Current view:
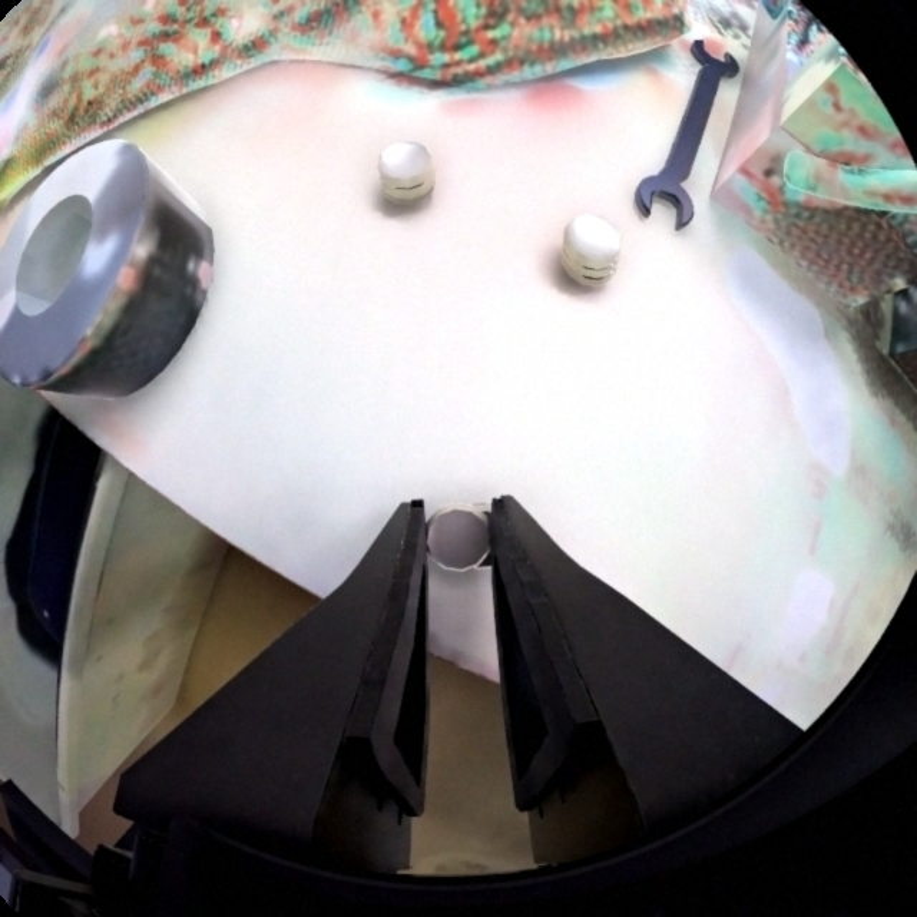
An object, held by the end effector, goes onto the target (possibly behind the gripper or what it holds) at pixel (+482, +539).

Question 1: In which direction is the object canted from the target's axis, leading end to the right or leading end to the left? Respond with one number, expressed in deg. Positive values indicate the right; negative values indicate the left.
-1
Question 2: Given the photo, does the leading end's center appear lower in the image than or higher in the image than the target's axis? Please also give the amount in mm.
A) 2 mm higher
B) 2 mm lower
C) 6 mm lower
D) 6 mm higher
A
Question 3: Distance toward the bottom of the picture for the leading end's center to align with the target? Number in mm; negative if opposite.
2
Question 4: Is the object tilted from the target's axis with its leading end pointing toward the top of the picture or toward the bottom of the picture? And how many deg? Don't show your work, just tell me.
3° up
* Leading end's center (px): [458, 535]
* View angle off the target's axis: 12°
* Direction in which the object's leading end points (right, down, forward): [-0.02, -0.07, 1.00]
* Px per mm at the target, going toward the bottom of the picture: 4.0
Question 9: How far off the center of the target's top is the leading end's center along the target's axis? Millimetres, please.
Can't tell exactly from nearly end-on: roughly 0 to 10 mm. A look from the side would settle it.
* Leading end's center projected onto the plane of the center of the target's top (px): [458, 532]
